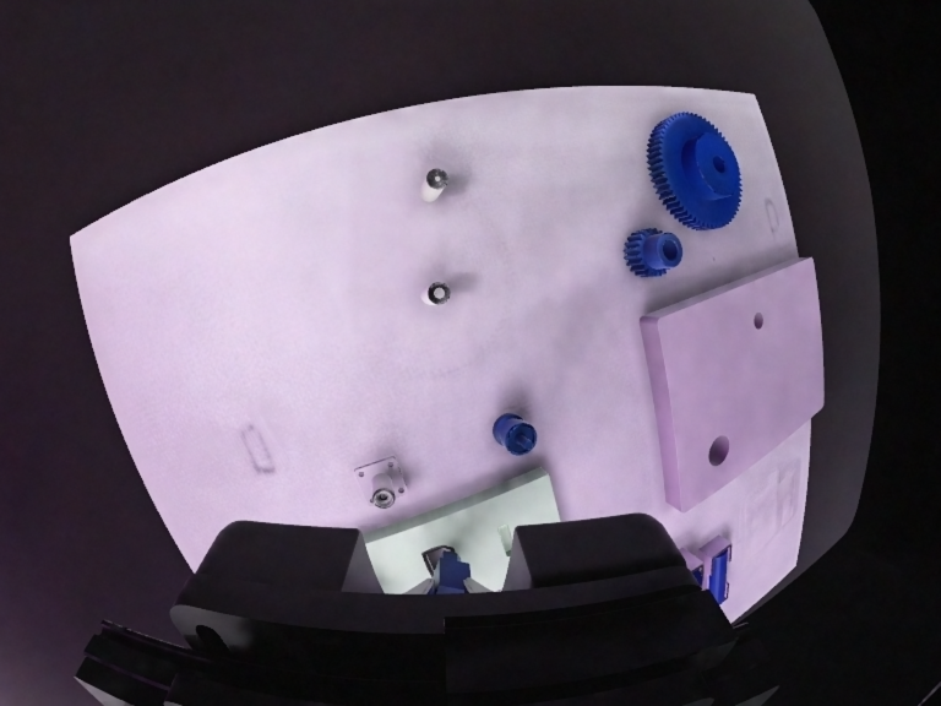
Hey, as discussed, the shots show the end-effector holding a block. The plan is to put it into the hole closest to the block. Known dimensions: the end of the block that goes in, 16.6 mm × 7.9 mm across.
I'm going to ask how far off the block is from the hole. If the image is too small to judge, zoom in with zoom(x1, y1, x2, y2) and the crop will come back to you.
zoom(370, 510, 500, 640)
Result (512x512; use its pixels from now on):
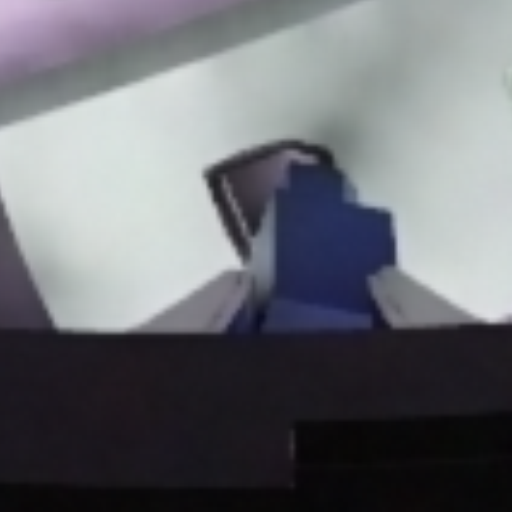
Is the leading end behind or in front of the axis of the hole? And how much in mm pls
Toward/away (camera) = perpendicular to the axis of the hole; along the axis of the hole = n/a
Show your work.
Leading end at (304, 227), hole at (293, 225)
Gap along the axis ≈ 5.1 mm
Pushed straight in, it lands at (295, 201)
Its miss has a component of 21.4 px toward the viewer
Scale that way ≈ 7.22 px/mm
Offset = 21.4 / 7.22 = 3.0 mm
=> In front, 3.0 mm
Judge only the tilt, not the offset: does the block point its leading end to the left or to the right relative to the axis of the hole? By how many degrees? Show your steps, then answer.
Leading end at (304, 227)
10 mm back along its center line: (305, 285)
If it were straight, that would be at (325, 282)
The difference has a component of 19.4 px to the left
At about 9.99 px/mm, that's 19.4 / 9.99 = 1.9 mm
Its back end leans asin(1.9 / 10) = 11° that way, so its leading end points to the right
=> Right, 11°
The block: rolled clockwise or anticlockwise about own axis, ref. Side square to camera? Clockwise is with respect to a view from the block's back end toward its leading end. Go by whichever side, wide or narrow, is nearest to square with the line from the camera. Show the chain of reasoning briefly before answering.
Across its leading end, its midline runs from (268, 219) to (341, 235)
Square to the camera, that would run from (266, 227) to (342, 227)
So it's rolled about 16° clockwise
=> Clockwise
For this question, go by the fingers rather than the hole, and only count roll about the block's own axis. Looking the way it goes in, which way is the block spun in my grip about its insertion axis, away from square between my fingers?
Clockwise
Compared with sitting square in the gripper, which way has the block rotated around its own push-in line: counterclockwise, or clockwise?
It has rotated clockwise, by 17 degrees.
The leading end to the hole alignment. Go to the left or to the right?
Left
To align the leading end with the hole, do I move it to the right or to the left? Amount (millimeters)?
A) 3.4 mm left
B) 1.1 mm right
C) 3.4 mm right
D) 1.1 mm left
D
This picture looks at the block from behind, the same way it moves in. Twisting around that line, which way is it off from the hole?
Clockwise.
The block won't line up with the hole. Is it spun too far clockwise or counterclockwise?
It's spun 33° too far clockwise.
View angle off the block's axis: 37°
